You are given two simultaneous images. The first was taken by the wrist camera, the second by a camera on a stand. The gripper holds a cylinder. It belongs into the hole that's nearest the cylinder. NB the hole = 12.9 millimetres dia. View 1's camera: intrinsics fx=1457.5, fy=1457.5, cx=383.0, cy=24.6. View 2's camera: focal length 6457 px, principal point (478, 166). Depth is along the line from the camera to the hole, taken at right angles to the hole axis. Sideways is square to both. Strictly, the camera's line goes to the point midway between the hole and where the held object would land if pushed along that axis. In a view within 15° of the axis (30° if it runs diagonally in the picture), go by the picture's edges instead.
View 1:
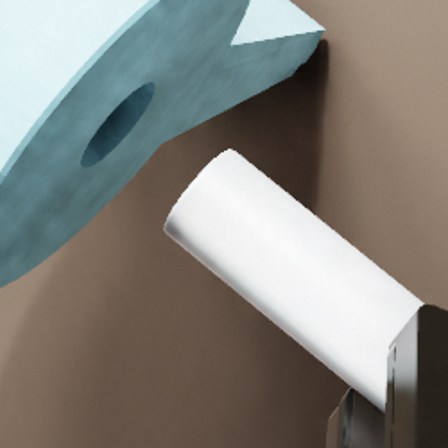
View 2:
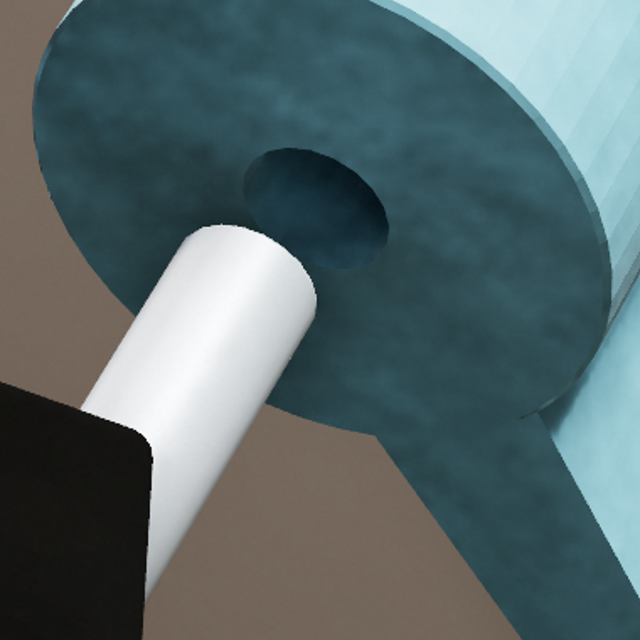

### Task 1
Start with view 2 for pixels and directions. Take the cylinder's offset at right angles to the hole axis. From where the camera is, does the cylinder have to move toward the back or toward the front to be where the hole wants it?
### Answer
back
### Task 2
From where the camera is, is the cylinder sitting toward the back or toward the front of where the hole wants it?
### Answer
front
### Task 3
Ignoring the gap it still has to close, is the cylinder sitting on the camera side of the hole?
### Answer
Yes
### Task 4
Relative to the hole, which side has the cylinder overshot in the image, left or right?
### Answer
Left
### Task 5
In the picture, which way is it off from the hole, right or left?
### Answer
left
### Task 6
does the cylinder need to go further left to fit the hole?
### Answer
no
